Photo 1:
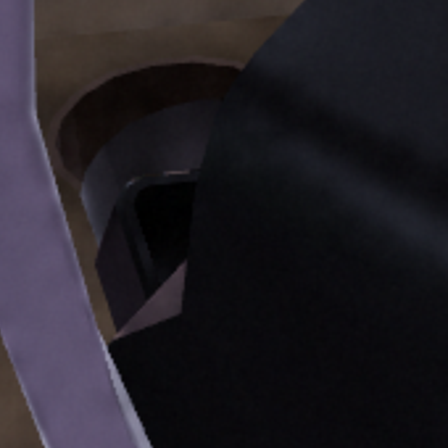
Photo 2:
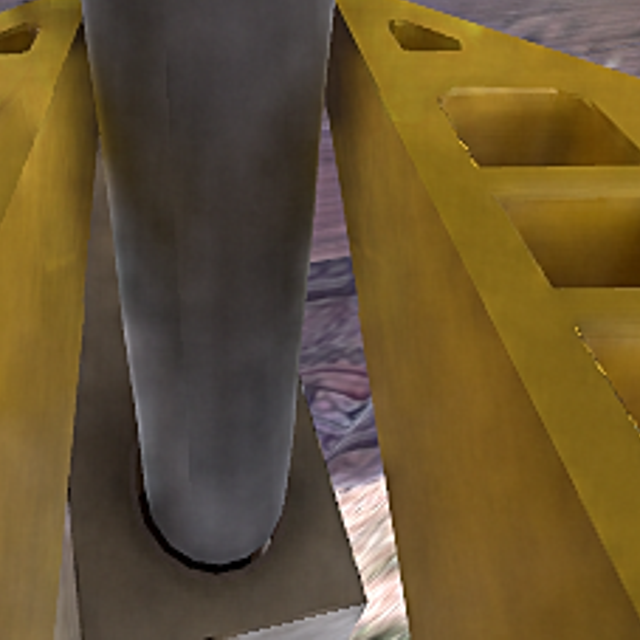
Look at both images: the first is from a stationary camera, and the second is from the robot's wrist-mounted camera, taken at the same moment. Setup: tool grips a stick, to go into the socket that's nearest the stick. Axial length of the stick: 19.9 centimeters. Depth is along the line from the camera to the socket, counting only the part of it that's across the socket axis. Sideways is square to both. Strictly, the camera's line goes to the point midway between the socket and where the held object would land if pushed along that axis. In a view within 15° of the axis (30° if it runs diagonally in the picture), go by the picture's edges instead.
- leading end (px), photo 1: (184, 169)
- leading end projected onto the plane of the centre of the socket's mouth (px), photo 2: (209, 489)
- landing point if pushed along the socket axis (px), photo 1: (178, 122)
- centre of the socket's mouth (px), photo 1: (173, 131)
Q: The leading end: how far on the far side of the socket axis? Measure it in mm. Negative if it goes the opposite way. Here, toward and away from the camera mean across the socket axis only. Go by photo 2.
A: -2
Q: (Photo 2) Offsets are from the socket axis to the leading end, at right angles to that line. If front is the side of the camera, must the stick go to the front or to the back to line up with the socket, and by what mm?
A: To the back, 2 mm.
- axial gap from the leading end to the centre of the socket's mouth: 6 mm
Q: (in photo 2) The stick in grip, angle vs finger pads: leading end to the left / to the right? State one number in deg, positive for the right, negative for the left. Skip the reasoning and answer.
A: -0.4
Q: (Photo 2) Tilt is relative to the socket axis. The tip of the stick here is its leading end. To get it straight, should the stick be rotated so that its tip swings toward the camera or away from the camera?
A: Toward the camera
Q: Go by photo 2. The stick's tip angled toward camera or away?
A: away
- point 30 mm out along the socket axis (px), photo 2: (239, 382)
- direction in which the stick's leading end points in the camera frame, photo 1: [-0.25, -0.74, 0.62]
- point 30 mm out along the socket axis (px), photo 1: (206, 362)
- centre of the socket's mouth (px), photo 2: (209, 477)
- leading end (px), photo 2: (215, 471)
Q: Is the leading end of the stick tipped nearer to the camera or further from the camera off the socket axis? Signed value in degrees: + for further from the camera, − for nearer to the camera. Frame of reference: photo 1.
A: 1.6
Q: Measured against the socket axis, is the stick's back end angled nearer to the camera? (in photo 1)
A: yes
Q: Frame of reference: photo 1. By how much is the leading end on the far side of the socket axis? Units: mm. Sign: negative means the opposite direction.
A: -2
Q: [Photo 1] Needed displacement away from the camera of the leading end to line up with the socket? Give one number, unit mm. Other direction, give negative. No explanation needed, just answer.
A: 2
